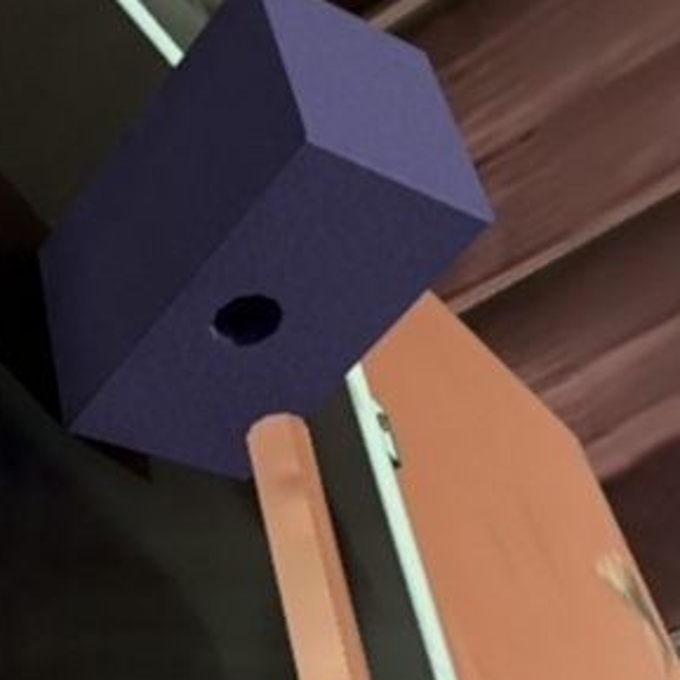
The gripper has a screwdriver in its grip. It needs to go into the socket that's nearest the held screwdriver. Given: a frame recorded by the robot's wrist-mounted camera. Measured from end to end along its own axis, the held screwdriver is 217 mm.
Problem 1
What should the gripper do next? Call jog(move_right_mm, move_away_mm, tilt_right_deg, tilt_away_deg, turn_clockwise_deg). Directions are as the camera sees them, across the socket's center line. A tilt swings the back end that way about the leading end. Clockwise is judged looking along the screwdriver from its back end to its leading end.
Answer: jog(0.0, 4.1, 0, 2, 0)
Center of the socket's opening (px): (247, 321)
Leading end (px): (276, 432)
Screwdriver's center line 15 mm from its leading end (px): (308, 552)
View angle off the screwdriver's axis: 50°
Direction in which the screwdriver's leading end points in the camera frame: [-0.23, -0.73, 0.64]
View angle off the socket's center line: 47°
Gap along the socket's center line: 19.3 mm
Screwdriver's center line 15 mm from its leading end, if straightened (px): (308, 555)
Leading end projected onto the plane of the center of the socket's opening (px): (241, 295)
